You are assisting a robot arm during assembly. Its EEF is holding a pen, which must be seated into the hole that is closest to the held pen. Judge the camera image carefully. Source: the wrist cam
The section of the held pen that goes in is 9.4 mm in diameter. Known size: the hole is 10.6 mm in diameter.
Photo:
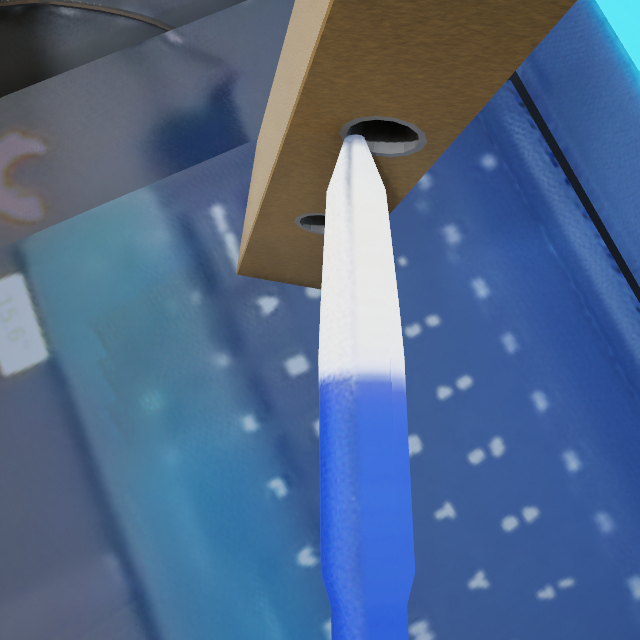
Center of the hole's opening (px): [383, 137]
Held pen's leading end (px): [354, 139]
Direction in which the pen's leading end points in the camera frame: [-0.02, -0.97, 0.23]
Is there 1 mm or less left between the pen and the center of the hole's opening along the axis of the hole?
Yes
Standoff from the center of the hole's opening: 1 mm
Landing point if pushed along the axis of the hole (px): [355, 135]
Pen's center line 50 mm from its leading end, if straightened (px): [309, 488]
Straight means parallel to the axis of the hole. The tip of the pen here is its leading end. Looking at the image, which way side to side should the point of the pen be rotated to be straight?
Right
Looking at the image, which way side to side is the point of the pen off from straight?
Left
